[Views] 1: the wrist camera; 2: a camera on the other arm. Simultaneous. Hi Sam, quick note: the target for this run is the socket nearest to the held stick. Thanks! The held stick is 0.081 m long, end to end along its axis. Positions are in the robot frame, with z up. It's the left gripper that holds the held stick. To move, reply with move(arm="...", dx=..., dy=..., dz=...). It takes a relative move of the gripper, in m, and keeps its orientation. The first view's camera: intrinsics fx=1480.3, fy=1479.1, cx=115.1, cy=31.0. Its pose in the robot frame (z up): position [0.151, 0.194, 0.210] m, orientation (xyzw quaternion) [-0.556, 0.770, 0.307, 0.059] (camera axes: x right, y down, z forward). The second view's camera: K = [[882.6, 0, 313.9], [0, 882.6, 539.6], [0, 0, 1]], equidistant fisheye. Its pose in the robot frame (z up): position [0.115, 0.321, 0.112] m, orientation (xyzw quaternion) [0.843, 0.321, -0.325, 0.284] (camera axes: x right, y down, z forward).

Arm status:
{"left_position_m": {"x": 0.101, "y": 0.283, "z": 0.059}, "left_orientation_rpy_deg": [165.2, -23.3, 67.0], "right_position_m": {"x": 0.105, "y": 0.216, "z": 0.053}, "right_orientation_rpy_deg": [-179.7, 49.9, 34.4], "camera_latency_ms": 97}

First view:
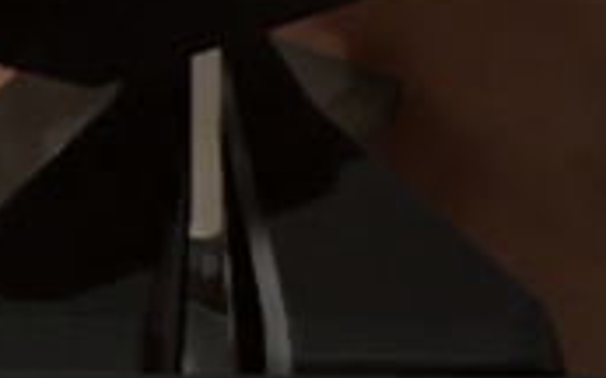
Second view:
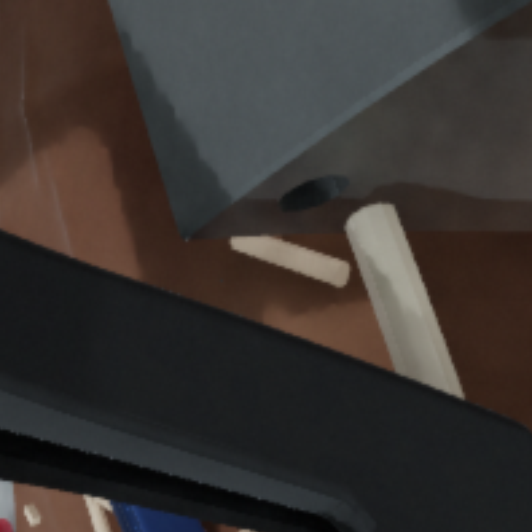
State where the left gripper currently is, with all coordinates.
{"x": 0.101, "y": 0.283, "z": 0.059}
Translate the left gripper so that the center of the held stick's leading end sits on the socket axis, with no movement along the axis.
move(arm="left", dx=-0.001, dy=-0.001, dz=0.004)
